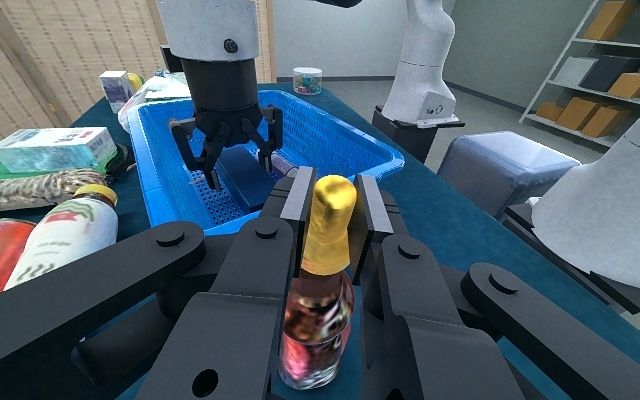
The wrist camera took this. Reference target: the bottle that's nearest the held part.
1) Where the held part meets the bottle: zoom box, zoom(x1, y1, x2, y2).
zoom(230, 110, 460, 340)
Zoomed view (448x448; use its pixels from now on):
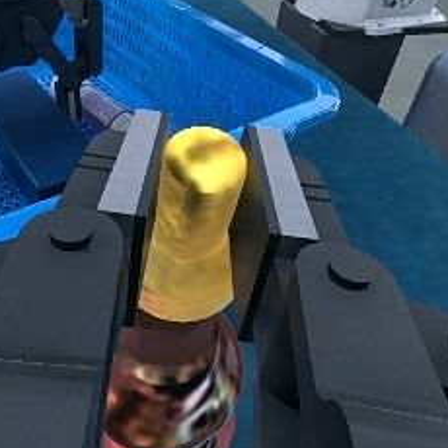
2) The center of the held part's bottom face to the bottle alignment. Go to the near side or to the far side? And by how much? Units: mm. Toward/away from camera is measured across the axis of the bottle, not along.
near side, 4.8 mm
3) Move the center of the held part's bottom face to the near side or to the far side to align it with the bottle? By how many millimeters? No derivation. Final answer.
near side, 4.8 mm
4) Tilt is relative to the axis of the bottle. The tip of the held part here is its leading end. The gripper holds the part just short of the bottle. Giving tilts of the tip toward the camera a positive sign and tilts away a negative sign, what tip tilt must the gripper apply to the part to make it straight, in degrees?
+16°
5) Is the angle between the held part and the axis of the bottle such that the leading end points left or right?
left
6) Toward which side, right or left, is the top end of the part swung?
right
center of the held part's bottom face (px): x=179, y=256
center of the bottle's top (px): x=165, y=289
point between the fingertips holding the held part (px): x=199, y=176
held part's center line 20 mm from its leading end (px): x=189, y=221
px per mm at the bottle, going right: 3.7
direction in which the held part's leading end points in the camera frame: [-0.10, 0.55, 0.83]
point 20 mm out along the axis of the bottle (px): x=168, y=239
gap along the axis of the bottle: 8.3 mm
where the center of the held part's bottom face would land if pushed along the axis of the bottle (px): x=177, y=276
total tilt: 17°
